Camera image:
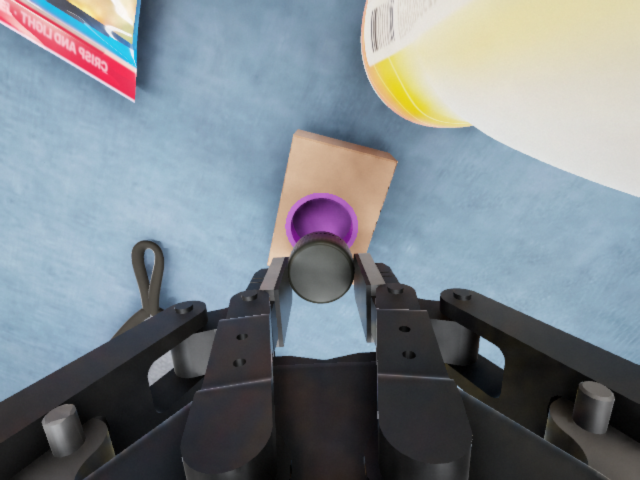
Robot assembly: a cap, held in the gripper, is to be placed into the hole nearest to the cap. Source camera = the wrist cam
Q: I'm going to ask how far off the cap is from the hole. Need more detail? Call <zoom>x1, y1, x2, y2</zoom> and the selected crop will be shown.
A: <zoom>220, 190, 380, 350</zoom>
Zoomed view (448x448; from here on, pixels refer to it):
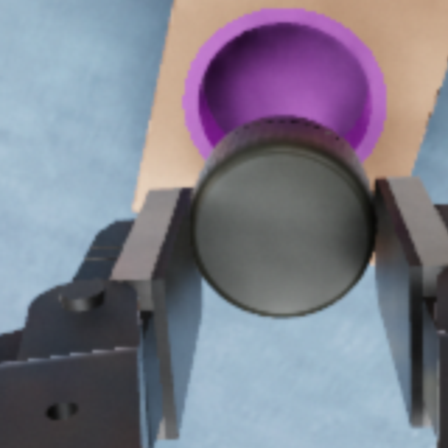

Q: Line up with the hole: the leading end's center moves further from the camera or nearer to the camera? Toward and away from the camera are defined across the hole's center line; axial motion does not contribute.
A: nearer

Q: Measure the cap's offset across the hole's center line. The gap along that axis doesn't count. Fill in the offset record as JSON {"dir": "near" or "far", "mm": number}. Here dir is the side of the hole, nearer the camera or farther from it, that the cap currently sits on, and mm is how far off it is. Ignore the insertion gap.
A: {"dir": "far", "mm": 10.1}

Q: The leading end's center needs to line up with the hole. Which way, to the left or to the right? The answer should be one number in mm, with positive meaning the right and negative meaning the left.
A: -0.5

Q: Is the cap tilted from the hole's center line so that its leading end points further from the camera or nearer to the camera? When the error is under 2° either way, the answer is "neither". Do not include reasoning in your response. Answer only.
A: further

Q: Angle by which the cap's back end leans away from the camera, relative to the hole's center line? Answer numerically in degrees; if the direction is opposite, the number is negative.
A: -10
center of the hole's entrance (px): [284, 106]
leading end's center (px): [283, 198]
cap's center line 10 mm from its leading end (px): [282, 218]
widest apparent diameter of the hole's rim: 174 px
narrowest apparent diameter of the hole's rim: 160 px
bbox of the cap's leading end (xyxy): [197, 114, 369, 278]
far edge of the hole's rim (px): [280, 183]
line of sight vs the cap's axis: 19°
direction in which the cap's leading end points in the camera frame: [0.02, -0.25, 0.97]
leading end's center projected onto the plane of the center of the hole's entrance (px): [285, 157]
